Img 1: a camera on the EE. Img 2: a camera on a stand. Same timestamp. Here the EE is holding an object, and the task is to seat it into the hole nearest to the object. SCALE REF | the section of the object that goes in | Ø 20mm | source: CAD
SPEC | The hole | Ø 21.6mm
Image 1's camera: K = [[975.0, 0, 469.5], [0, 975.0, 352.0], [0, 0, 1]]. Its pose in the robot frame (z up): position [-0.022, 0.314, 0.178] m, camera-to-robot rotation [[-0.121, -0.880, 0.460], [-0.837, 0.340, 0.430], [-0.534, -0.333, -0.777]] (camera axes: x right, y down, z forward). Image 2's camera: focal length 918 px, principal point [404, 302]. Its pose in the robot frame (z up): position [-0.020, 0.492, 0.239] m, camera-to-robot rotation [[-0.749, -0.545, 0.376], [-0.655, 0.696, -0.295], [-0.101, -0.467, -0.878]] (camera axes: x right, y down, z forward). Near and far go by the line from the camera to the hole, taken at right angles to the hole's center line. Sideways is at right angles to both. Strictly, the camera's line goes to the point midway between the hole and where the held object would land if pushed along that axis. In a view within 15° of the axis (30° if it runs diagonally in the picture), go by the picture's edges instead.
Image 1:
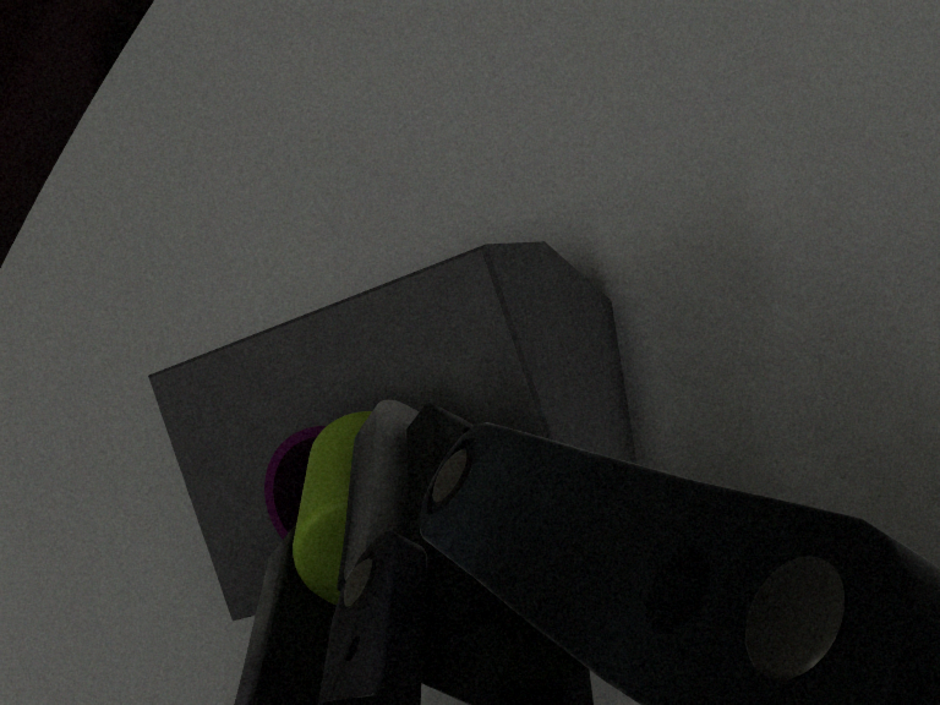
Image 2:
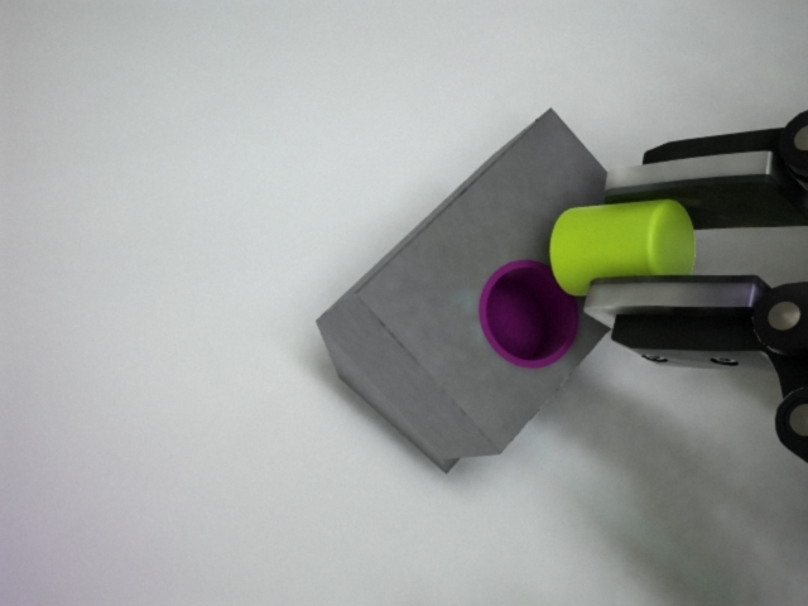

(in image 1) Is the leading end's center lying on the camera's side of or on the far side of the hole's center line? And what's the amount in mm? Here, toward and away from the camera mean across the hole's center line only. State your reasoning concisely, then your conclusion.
Image 1: leading end at [372, 463], hole at [328, 497]
Image 2: leading end at [574, 251], hole at [529, 313]
Let g be the gap along the axis, d the offset away from image 1's camera, and s the offset downward in image 1
s ≈ -1.5 mm
In image 1 it looks -8.4 mm out along the axis: 0.53 g + 0.85 d + 0.01 s = -8.4
In image 2 it looks 14.3 mm out along the axis: 0.48 g - 0.75 d + 0.46 s = 14.3
Solving: g = 8.0 mm, d = -14.9 mm
=> 14.9 mm to the camera's side

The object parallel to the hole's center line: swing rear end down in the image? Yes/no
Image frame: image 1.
no

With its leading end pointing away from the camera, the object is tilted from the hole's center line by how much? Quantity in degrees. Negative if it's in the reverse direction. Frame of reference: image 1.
9

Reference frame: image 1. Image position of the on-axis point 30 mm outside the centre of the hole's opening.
[226, 551]

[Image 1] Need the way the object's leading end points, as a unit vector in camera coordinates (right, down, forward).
[-0.02, -0.44, 0.90]

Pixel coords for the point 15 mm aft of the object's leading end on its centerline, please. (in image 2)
[634, 249]

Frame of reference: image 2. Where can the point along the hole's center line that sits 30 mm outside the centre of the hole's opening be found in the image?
[599, 286]

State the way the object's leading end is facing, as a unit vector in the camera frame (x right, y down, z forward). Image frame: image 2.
[-0.72, -0.01, 0.70]

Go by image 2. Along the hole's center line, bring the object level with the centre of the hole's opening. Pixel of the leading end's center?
[557, 260]

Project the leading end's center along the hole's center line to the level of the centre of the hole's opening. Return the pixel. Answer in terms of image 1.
[393, 453]

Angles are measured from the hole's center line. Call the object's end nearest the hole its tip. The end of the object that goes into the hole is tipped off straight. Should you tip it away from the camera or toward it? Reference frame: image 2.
away

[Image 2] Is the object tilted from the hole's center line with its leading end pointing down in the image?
no

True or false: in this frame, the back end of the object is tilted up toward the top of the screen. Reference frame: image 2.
False
